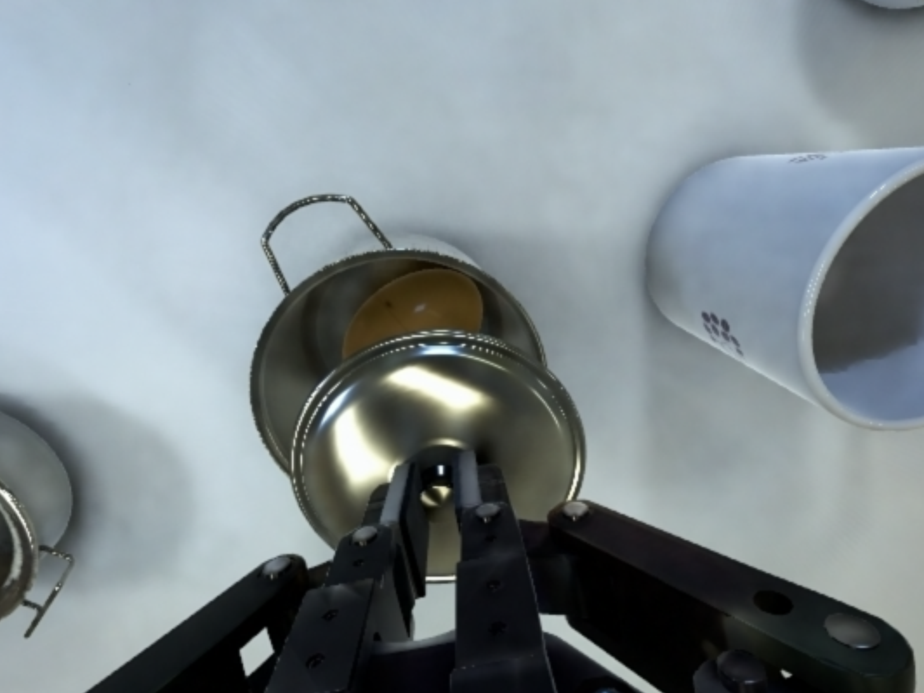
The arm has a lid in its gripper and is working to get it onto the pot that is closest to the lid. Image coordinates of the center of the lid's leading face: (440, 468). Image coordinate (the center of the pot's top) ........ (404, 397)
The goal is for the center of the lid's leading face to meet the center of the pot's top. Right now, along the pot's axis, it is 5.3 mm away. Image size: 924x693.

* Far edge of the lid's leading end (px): (446, 581)
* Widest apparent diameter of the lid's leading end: 296 px
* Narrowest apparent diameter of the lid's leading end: 252 px
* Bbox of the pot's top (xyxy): [249, 249, 547, 520]
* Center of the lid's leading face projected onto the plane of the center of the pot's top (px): (439, 459)
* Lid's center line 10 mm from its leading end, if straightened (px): (442, 486)
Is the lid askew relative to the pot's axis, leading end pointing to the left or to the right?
Right
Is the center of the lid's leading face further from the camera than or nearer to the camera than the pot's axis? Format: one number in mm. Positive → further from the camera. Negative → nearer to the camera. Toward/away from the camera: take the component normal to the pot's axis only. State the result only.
24.2
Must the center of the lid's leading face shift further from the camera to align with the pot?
No
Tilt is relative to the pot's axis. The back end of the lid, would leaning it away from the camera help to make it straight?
No
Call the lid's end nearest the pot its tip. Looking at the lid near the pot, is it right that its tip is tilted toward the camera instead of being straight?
Yes
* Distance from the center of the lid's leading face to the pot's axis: 26.2 mm
